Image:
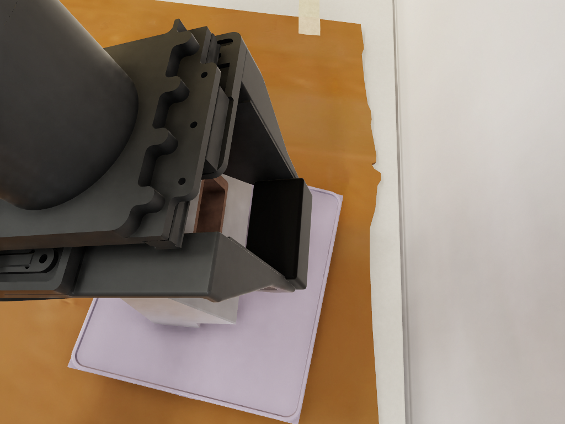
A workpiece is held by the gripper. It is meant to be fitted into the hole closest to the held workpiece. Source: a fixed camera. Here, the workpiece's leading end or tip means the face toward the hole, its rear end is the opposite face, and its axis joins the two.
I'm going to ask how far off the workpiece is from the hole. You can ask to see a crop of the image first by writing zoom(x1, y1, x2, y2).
zoom(140, 110, 380, 350)
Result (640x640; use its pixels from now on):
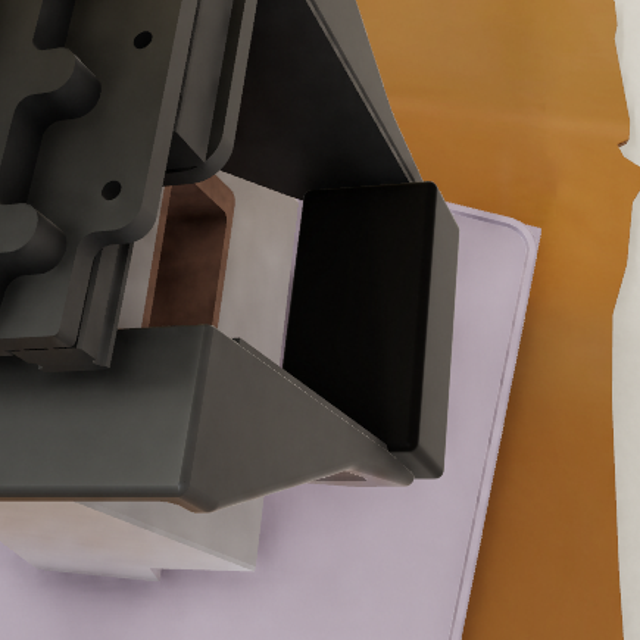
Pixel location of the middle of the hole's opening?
(183, 316)
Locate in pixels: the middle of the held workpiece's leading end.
(305, 332)
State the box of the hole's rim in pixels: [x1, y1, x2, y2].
[130, 164, 227, 469]
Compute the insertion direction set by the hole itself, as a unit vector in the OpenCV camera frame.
[-0.94, 0.06, 0.34]
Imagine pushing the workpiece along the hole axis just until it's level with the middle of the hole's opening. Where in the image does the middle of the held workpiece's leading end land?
(195, 337)
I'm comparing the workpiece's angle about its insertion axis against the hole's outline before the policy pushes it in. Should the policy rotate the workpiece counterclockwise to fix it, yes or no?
Yes.
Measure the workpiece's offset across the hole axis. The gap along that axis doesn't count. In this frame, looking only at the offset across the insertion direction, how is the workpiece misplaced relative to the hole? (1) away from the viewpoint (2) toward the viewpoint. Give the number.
1
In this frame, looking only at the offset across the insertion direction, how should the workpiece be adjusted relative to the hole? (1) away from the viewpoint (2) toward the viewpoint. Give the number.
2
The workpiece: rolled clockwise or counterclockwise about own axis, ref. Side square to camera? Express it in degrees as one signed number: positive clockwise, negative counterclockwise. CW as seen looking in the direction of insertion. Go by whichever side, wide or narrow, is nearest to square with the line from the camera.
22
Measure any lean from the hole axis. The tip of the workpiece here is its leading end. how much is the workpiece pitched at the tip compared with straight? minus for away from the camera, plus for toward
+2°
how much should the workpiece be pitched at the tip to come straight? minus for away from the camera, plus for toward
-2°
